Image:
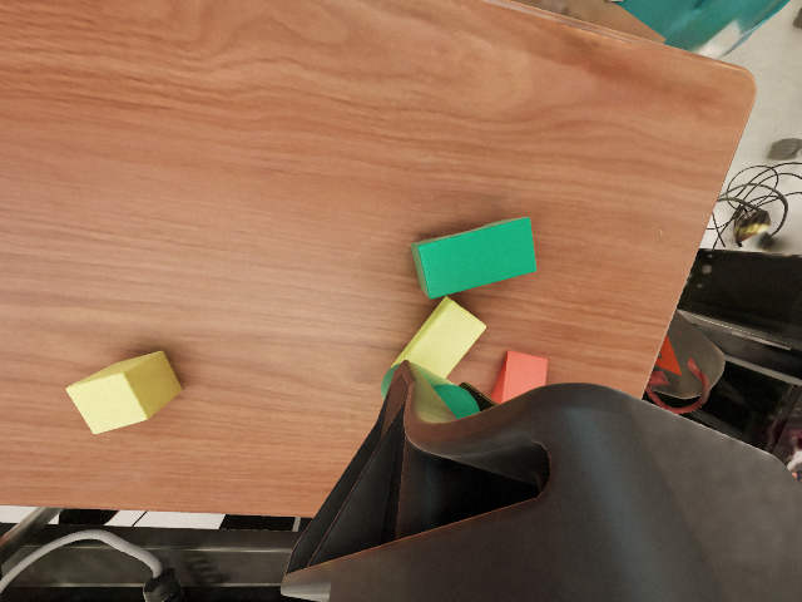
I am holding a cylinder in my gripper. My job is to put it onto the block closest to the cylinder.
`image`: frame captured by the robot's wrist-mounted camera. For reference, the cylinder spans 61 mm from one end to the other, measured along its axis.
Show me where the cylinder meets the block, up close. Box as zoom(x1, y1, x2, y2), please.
zoom(240, 280, 550, 590)
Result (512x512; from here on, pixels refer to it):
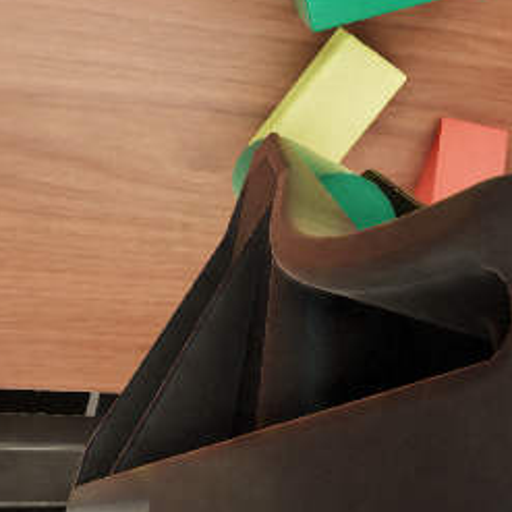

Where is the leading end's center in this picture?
(273, 178)

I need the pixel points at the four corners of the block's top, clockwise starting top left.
(349, 33), (409, 78), (308, 201), (247, 163)

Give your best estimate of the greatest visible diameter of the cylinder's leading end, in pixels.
87

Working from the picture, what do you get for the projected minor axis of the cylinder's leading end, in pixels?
80

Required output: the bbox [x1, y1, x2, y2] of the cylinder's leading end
[231, 135, 313, 221]

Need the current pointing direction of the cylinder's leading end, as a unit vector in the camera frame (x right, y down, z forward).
[-0.23, 0.04, 0.97]

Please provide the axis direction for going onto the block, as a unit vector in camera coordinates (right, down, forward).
[-0.09, -0.23, 0.97]

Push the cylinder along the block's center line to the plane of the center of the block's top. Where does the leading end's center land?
(270, 164)

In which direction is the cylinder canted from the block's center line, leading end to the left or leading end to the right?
left

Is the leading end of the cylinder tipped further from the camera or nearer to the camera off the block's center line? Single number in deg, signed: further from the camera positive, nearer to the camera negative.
12

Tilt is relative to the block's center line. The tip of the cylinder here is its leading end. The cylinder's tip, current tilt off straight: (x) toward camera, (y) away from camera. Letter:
y

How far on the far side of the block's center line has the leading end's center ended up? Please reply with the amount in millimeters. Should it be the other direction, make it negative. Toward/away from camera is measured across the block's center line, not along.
9

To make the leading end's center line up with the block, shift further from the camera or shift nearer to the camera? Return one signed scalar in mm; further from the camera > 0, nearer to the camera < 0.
-9
